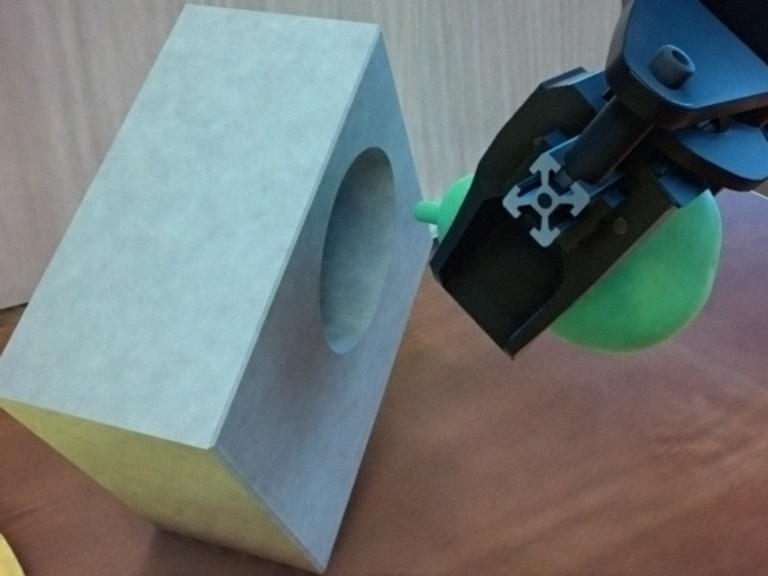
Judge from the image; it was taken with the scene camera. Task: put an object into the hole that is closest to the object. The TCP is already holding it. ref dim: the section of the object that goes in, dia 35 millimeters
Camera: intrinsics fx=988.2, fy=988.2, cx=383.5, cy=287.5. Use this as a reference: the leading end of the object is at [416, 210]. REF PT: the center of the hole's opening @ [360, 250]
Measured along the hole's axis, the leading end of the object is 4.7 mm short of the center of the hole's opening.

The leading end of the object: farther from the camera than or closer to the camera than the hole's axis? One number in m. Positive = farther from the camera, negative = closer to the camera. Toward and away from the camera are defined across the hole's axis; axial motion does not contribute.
0.0175
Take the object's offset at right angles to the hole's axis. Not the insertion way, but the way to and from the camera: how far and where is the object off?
17.5 mm too far from the camera
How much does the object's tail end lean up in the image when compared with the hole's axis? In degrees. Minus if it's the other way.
-1
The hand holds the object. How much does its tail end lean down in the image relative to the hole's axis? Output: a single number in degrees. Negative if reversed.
1
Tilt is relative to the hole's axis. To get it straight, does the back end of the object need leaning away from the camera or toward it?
Away from the camera
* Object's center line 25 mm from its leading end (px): [530, 231]
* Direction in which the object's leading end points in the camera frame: [-0.89, -0.20, 0.41]
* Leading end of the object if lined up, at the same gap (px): [383, 254]
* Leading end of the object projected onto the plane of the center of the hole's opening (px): [395, 207]
